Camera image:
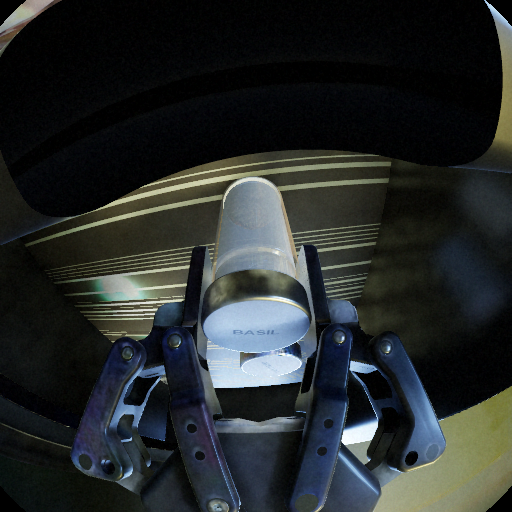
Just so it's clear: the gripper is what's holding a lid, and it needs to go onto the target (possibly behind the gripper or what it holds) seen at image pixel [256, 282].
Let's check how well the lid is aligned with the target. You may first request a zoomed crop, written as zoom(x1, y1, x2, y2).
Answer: zoom(140, 200, 340, 400)
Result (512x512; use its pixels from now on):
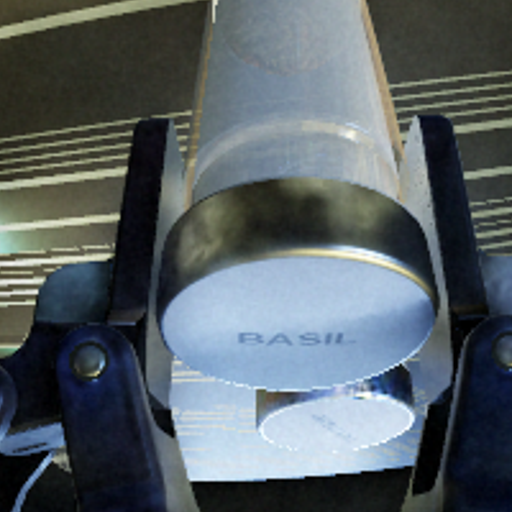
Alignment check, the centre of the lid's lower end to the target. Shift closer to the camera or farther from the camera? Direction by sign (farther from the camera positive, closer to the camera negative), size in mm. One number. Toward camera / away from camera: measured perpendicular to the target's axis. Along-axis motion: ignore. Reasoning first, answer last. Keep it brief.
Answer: Leading end at (295, 264), target at (296, 210)
Gap along the axis ≈ 13.9 mm
Pushed straight on, it lands at (292, 203)
Its miss has a component of 7.7 px closer to the camera
Scale that way ≈ 3.59 px/mm
Offset = 7.7 / 3.59 = 2.1 mm
=> 2.1
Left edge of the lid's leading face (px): (164, 269)
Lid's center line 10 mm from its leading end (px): (297, 316)
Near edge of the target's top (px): (293, 124)
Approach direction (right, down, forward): [-0.04, -0.68, 0.74]
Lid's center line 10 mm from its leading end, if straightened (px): (297, 315)
